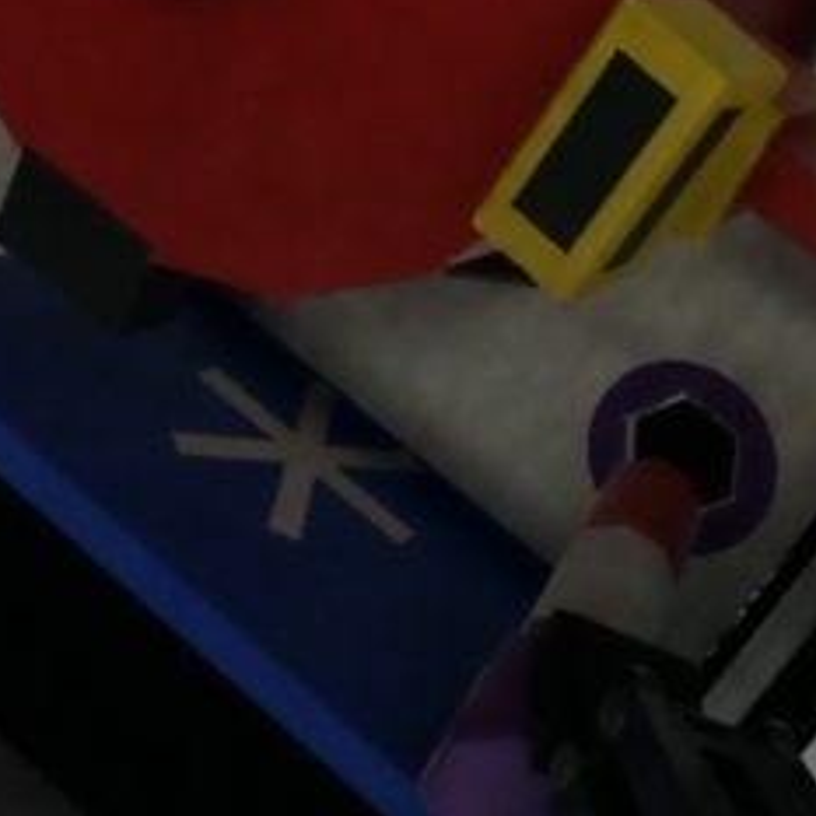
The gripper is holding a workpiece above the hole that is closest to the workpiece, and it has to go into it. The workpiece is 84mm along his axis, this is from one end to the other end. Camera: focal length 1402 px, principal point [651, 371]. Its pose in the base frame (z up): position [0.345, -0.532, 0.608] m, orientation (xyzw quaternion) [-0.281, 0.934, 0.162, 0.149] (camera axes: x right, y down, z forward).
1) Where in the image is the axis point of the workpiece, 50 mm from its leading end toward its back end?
[585, 643]

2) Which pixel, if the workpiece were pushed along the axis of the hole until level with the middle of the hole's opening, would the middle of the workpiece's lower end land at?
[667, 476]

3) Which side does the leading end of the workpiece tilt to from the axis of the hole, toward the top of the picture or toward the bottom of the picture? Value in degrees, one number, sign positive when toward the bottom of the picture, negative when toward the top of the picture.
-7.3

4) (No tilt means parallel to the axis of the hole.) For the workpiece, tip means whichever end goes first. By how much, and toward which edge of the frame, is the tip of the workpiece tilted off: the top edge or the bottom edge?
7.3° toward the top edge

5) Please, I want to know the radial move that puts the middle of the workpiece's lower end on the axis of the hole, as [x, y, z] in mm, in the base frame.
[-0.3, -3.7, 0.0]

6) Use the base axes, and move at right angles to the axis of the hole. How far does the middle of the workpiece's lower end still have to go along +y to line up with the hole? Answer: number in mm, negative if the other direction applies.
-4

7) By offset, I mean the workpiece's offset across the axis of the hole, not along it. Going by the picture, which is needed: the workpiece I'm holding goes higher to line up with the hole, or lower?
higher

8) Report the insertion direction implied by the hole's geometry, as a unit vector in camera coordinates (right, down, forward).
[0.37, -0.22, 0.90]

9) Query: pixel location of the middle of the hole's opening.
[680, 459]

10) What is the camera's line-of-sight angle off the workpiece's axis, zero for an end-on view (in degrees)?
27.8°

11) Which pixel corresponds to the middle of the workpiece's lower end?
[662, 480]

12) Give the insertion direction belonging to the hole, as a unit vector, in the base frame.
[0.00, 0.00, -1.00]
